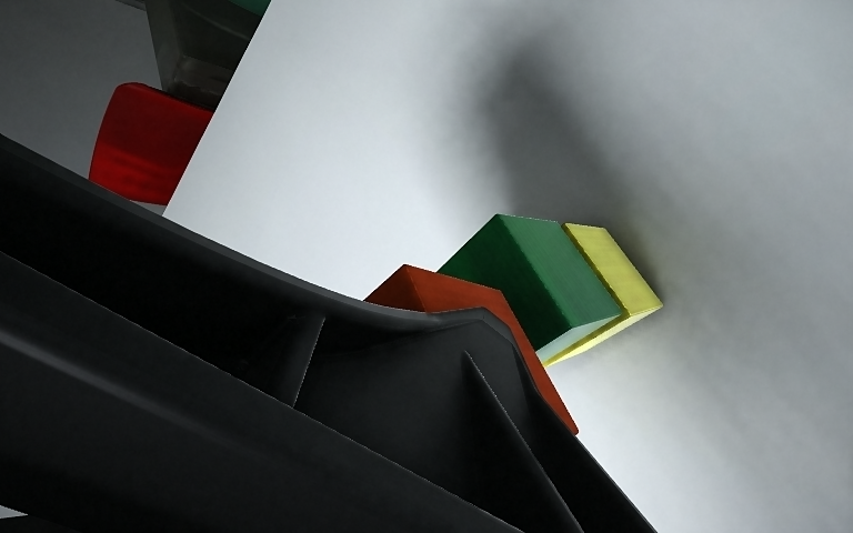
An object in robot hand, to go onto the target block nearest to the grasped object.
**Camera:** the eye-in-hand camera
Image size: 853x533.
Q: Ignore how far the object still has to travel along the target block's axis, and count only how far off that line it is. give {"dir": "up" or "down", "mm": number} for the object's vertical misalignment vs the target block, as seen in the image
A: {"dir": "down", "mm": 29.2}
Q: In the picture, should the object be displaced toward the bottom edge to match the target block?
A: No
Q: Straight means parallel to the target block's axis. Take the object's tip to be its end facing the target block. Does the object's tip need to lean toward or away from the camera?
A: It needs to lean toward the camera.
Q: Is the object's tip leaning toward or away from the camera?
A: It's leaning away from the camera.
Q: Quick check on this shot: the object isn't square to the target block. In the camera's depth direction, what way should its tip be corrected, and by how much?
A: Toward the camera, 7°
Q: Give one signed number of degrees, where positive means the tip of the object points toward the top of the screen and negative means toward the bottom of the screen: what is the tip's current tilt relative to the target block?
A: -10
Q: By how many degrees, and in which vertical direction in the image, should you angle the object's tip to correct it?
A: 10° up
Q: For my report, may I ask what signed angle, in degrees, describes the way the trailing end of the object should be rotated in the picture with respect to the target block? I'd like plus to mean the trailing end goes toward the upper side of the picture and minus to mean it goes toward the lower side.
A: -10°
